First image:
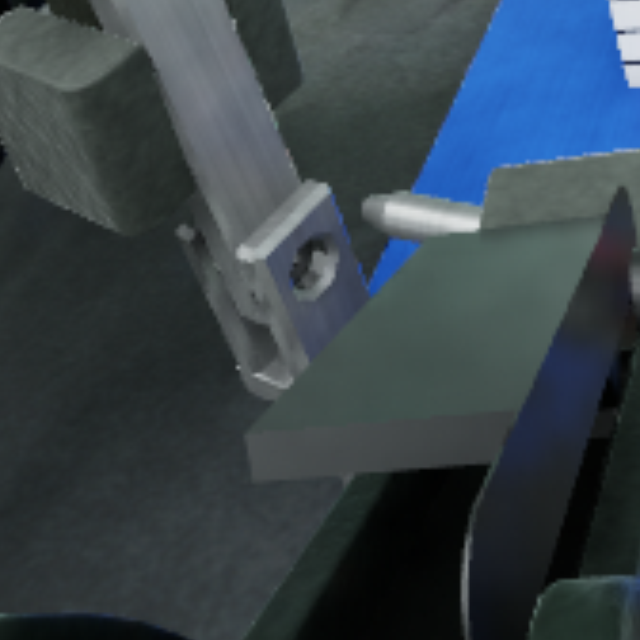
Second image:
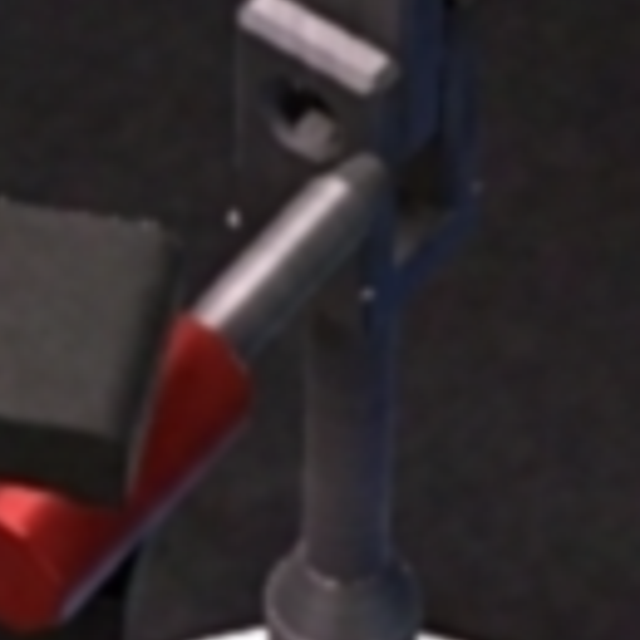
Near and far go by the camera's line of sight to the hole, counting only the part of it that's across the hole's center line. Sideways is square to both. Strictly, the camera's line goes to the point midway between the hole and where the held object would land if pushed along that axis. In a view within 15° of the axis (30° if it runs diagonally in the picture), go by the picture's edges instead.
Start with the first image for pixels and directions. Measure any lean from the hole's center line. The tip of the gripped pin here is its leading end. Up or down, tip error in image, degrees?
Down 4°
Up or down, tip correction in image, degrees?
Up 4°
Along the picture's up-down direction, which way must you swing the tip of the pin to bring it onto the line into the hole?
Upward
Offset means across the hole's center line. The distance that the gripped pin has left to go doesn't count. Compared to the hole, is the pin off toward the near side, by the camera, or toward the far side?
Toward the far side, 2.8 mm.
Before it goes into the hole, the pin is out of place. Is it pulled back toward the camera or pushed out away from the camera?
Pushed out
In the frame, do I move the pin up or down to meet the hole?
down
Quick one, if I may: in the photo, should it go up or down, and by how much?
Down, 7.3 mm
